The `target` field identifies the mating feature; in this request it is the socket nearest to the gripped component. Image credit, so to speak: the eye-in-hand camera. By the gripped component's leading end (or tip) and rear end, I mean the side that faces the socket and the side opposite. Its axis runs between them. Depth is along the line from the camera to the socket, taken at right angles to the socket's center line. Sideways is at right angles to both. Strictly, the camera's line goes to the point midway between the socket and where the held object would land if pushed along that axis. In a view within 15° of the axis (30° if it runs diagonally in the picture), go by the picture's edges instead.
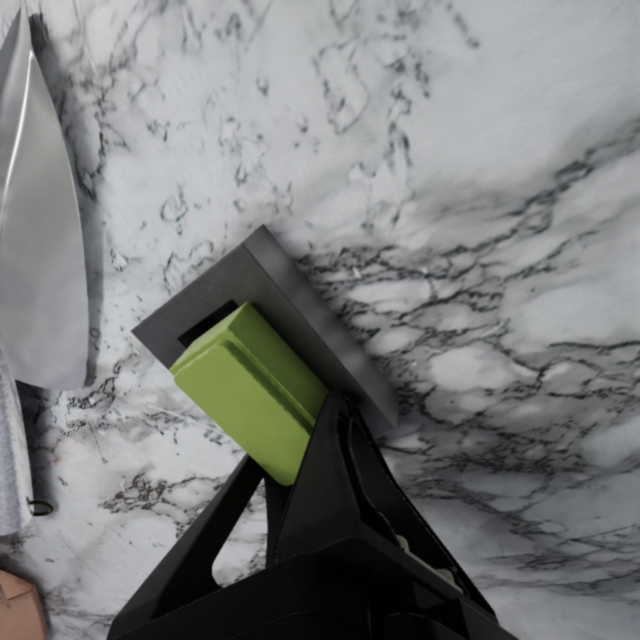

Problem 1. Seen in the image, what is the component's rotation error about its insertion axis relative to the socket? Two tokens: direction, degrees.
anticlockwise 2
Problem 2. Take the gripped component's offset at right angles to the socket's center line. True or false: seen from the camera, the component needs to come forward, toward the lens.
False
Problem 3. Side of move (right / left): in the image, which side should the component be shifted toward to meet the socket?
Left
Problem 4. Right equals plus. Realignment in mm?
-6.4 mm
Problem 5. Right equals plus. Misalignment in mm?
6.4 mm
